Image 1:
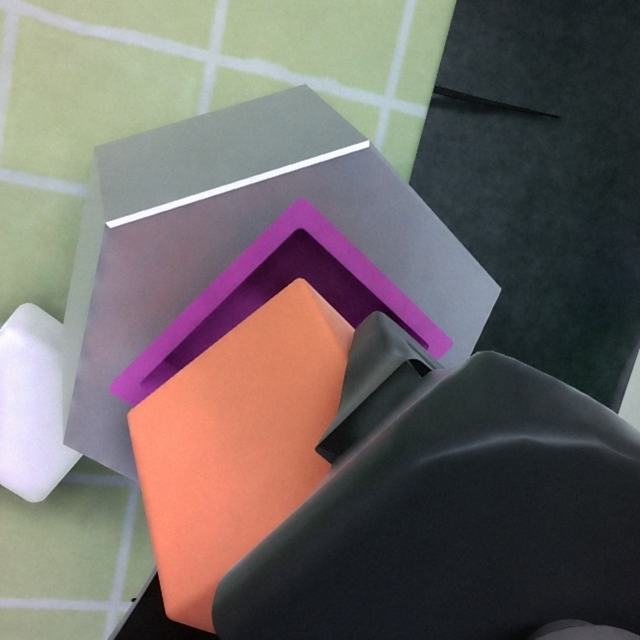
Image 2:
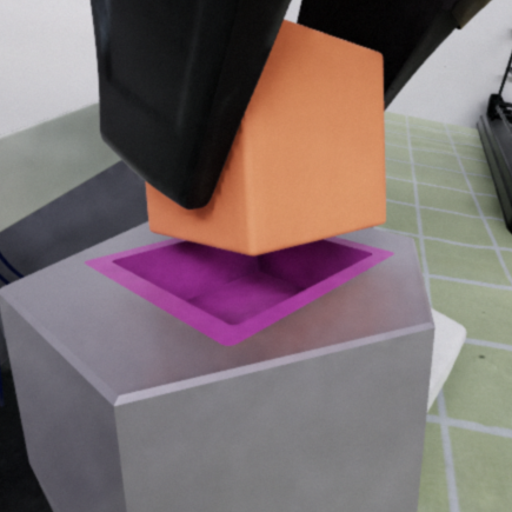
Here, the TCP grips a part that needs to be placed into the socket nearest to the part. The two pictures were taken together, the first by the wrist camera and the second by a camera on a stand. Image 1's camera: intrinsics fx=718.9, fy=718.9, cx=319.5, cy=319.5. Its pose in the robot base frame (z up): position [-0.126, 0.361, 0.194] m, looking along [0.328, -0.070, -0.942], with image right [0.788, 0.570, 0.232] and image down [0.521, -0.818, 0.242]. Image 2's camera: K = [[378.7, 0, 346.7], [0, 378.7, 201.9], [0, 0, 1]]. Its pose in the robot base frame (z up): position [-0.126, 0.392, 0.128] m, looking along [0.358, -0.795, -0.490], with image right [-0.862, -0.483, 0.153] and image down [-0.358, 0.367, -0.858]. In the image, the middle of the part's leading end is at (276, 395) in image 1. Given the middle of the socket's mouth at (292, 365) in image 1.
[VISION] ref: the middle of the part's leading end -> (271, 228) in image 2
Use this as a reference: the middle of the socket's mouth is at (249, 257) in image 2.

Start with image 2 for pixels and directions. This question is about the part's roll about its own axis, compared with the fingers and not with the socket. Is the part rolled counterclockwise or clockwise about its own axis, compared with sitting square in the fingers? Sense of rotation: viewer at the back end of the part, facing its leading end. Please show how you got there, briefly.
Across its leading end, its midline runs from (191, 244) to (328, 217)
Square in the fingers, that would run from (202, 246) to (318, 217)
So it's rolled about 10° clockwise
Answer: clockwise
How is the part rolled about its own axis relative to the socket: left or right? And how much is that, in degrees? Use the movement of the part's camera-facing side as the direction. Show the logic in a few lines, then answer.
Across its leading end, its midline runs from (191, 244) to (328, 217)
Matched to the socket, that would run from (195, 245) to (324, 217)
So it's rolled about 4° left
Answer: left, 4 degrees
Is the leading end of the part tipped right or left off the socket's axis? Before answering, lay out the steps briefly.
Leading end at (271, 228)
30 mm back along its center line: (264, 81)
If it were straight, that would be at (269, 79)
The difference has a component of 4.9 px left
At about 5.21 px/mm, that's 4.9 / 5.21 = 0.9 mm
Its back end leans asin(0.9 / 30) = 2° that way, so its leading end points right
Answer: right
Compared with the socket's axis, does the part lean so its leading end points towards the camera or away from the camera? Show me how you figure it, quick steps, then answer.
If it were straight, the part would be seen about 73° from end-on
It's seen about 80° from end-on
Its back end leans 80 - 73 = 7° away from the camera, so its leading end points towards the camera
Answer: towards
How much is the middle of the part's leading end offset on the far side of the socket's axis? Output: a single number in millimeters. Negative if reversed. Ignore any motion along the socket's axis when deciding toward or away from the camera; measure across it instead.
+1.5
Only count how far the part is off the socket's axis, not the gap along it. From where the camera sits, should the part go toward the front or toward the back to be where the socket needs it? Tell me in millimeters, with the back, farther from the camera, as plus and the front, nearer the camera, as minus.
-1.5 mm
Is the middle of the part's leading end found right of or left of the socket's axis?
right
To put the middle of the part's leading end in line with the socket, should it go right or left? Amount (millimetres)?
left, 4.5 mm
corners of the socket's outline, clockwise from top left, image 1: (137, 385), (299, 224), (431, 346), (287, 477)
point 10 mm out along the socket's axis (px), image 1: (309, 399)
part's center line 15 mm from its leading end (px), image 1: (303, 462)
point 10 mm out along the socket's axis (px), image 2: (248, 210)
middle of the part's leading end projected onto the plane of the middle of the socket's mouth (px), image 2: (271, 253)
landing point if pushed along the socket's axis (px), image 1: (268, 376)
